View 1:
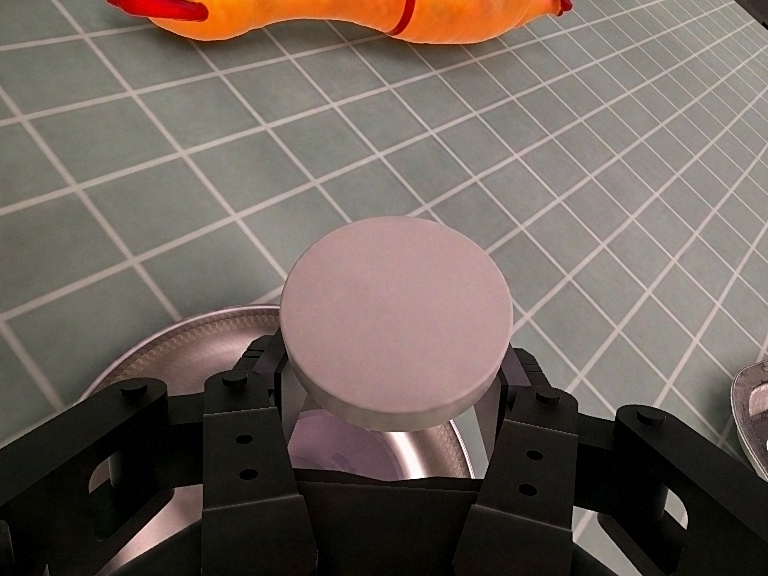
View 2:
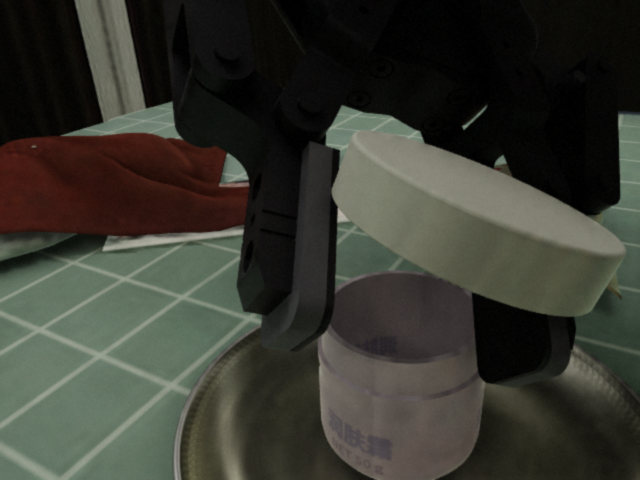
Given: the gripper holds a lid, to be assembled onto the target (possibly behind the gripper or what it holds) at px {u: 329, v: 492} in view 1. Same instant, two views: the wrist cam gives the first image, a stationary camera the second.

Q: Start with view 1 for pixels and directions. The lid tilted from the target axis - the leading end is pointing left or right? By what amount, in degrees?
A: right, 23°
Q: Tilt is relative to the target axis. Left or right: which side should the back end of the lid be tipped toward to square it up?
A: Right
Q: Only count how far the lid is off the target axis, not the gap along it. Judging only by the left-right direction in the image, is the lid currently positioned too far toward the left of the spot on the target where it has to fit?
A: No
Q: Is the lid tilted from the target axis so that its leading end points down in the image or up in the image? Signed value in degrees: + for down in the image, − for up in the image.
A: 1
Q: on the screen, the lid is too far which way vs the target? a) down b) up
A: b
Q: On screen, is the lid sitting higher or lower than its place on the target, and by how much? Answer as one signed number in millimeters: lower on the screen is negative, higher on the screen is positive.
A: +30.8 mm
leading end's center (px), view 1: (395, 327)
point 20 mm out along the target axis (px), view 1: (357, 473)
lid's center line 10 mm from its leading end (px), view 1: (396, 305)
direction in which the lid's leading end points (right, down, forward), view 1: [-0.01, 0.57, 0.82]
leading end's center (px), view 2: (458, 237)
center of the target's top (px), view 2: (402, 309)
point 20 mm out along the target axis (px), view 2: (404, 245)
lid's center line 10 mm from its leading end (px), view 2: (481, 191)
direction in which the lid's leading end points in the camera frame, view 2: [-0.34, 0.87, 0.35]
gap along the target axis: 37.1 mm
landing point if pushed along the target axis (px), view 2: (446, 385)
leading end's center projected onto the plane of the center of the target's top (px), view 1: (342, 384)
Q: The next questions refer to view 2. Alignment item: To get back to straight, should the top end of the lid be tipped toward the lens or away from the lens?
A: The top end should be tipped 9° toward the lens.
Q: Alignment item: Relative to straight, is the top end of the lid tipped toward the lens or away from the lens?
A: The top end is tipped 9° away from the lens.
